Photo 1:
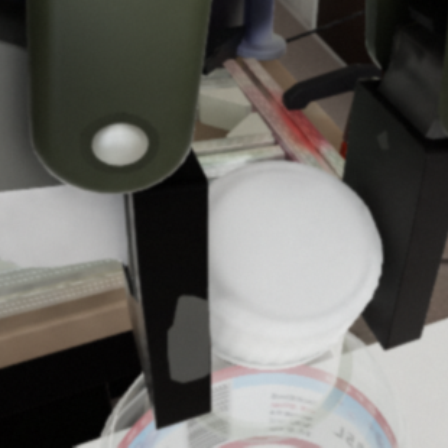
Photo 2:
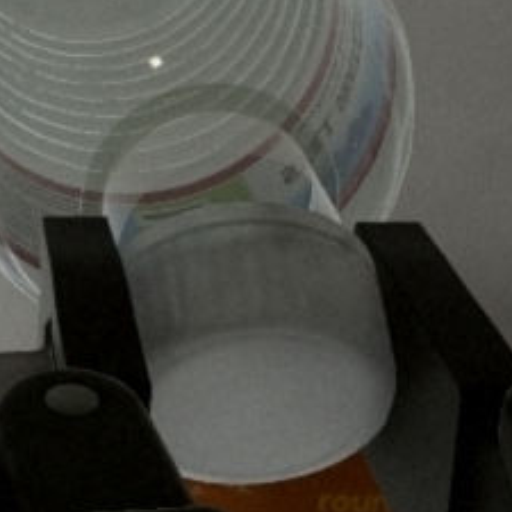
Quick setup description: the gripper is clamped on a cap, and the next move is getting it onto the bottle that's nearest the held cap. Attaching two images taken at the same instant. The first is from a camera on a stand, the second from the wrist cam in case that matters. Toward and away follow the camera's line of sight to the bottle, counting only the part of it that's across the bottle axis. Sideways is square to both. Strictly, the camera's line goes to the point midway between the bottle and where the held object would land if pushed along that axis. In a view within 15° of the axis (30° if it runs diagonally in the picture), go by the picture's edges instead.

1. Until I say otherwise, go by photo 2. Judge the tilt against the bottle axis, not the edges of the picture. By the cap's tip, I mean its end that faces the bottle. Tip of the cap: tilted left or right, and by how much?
Right by 9.5°
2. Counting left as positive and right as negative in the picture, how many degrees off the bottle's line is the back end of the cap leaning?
9.5°
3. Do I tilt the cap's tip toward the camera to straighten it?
No.
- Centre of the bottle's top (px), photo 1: (269, 360)
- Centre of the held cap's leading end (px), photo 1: (272, 279)
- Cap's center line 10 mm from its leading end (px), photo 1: (284, 252)
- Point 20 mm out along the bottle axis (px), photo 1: (274, 280)
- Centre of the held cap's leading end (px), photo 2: (236, 294)
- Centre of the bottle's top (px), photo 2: (211, 209)
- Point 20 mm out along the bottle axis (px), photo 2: (240, 287)
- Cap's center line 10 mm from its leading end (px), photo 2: (248, 373)
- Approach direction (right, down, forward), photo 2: [-0.02, -0.35, 0.94]
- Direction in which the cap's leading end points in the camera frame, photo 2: [-0.01, -0.70, 0.71]
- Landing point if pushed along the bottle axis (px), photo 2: (206, 212)
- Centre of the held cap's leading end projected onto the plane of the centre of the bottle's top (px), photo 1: (267, 363)
